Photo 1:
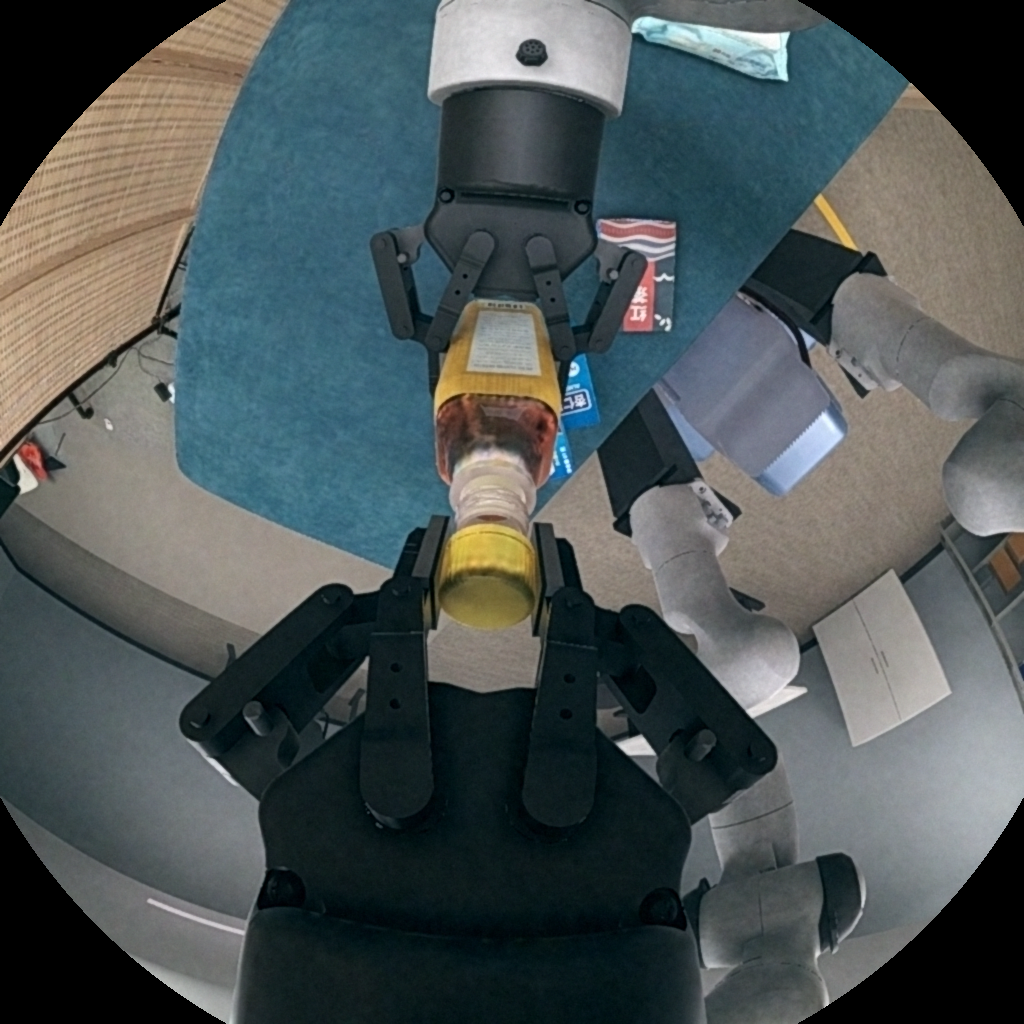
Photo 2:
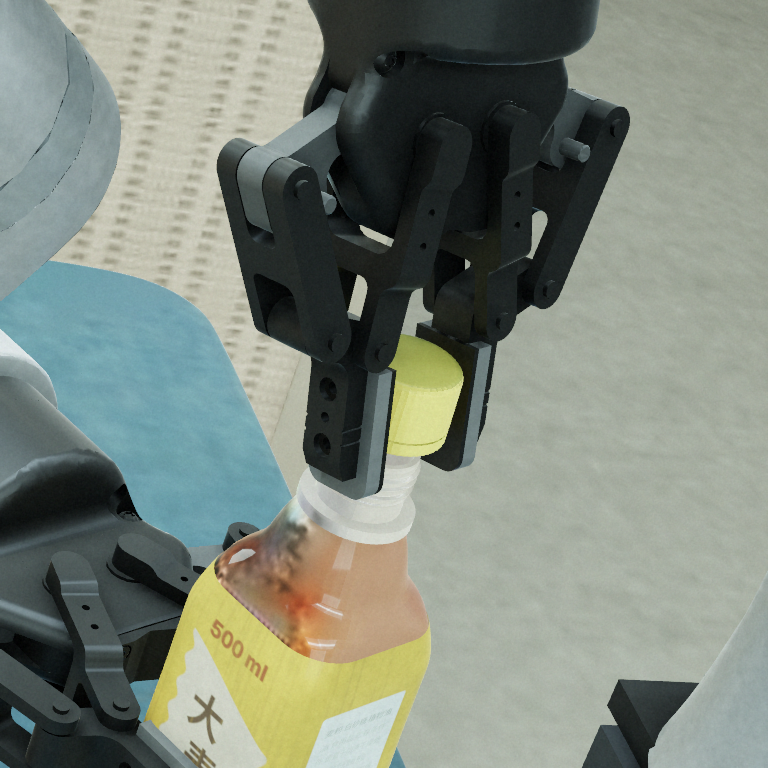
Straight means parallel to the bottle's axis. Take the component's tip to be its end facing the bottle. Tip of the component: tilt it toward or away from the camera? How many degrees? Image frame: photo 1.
Toward, 2°

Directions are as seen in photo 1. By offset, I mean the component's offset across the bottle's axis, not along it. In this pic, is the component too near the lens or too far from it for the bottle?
Too far

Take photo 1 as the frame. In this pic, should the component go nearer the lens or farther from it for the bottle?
Nearer

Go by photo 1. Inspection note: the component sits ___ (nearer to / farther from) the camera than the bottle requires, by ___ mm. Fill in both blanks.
Farther from, 2.0 mm
